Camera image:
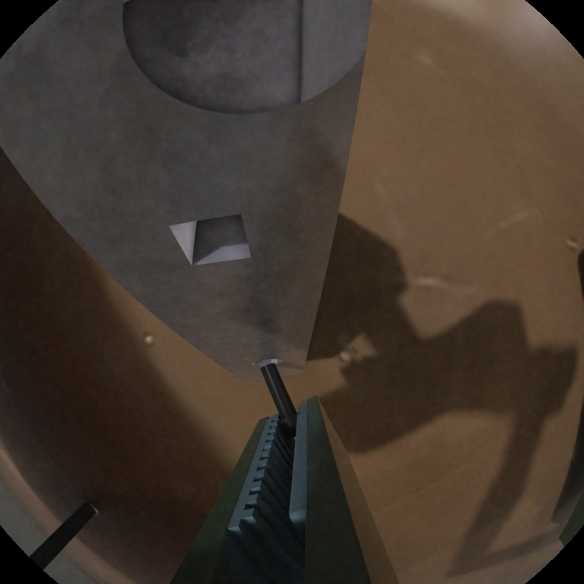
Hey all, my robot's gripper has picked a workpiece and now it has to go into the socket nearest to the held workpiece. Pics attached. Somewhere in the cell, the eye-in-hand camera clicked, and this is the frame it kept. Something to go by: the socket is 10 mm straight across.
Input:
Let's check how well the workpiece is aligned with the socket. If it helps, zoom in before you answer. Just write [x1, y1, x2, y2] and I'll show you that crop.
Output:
[220, 340, 340, 460]
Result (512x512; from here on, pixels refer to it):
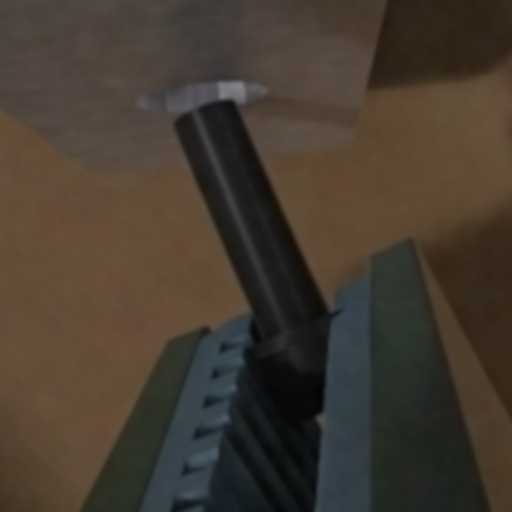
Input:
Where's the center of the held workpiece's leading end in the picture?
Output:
(204,113)
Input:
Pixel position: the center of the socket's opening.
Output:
(201,97)
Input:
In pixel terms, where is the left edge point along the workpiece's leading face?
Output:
(171,125)
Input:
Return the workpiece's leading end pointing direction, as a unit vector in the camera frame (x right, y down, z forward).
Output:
[-0.40, -0.79, 0.46]
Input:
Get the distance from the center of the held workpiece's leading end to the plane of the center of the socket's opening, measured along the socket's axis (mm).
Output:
1.6
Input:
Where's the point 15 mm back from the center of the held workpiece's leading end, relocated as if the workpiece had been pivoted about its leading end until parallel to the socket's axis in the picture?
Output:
(228,318)
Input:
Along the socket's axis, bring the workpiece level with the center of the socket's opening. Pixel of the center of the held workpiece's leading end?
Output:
(201,92)
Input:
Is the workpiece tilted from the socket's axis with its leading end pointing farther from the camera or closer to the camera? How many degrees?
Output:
4 degrees farther
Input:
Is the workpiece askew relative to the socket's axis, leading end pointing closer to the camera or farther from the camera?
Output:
Farther
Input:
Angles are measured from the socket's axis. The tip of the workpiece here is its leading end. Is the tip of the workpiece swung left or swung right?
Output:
It's swung left.
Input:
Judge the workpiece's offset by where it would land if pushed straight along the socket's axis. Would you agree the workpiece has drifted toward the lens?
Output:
Yes
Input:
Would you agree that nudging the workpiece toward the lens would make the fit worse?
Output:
Yes
